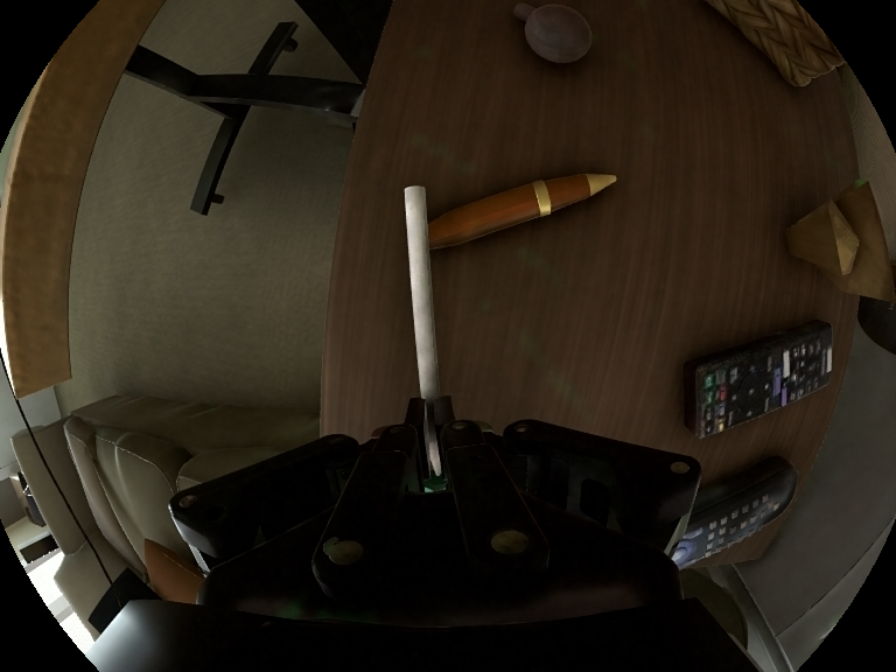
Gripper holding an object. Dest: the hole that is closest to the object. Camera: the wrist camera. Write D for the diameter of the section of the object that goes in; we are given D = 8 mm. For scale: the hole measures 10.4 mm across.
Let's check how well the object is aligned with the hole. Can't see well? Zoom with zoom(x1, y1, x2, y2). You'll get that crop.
zoom(380, 400, 500, 520)
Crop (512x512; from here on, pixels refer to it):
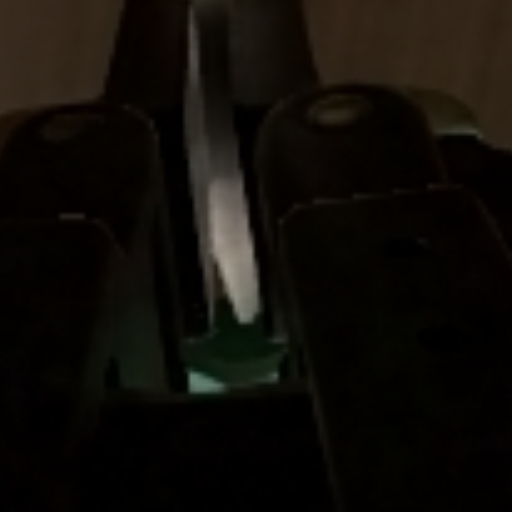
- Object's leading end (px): [246, 317]
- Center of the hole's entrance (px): [244, 335]
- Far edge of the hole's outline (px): [241, 310]
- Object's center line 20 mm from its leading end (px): [230, 157]
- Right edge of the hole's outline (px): [292, 331]
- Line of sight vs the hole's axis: 57 degrees
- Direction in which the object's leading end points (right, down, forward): [0.07, 0.99, 0.13]
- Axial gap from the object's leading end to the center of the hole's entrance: 1.2 mm
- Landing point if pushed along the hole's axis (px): [247, 325]
